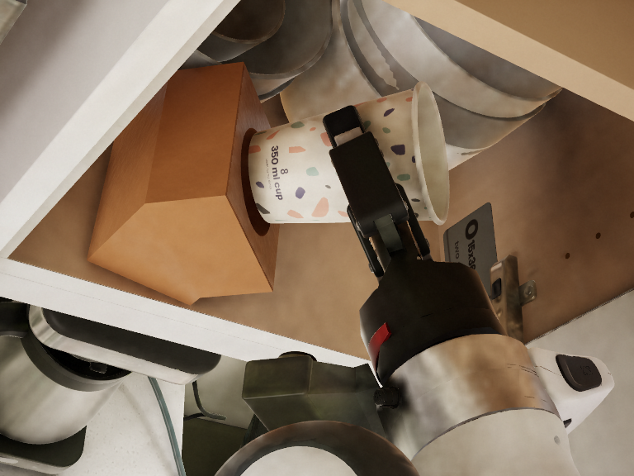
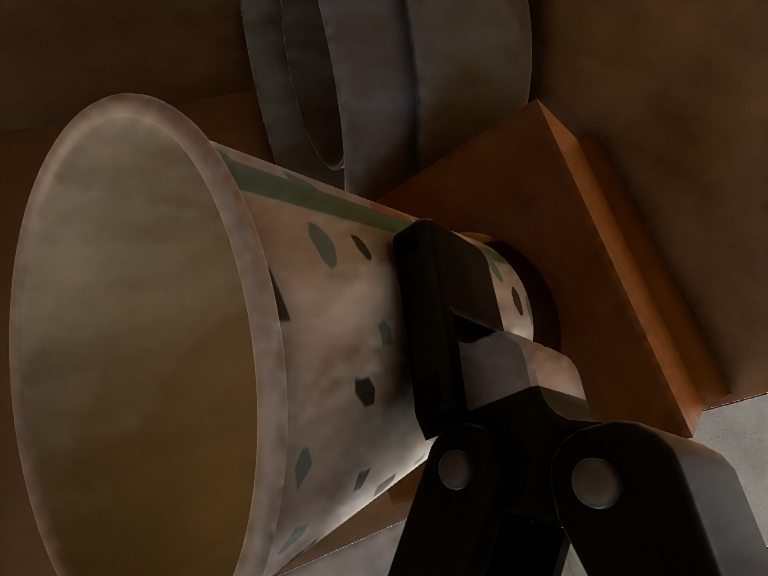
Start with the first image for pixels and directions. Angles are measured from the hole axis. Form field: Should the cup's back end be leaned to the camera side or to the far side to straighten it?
The back end should be leaned 4° to the far side.

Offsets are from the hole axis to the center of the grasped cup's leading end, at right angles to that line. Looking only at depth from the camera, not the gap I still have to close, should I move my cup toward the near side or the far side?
Toward the near side.

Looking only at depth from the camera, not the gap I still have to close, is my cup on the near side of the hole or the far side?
It's on the far side.

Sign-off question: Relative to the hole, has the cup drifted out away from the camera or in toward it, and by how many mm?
Out away from the camera, 2.6 mm

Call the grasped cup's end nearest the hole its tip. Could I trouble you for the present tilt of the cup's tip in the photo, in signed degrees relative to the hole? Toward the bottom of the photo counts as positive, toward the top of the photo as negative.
+2°

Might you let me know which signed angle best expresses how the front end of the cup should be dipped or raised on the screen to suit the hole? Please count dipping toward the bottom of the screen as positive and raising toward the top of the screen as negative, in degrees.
-2°

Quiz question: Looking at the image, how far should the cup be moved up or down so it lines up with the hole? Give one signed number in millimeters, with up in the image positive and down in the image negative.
-2.3 mm

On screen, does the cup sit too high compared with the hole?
Yes
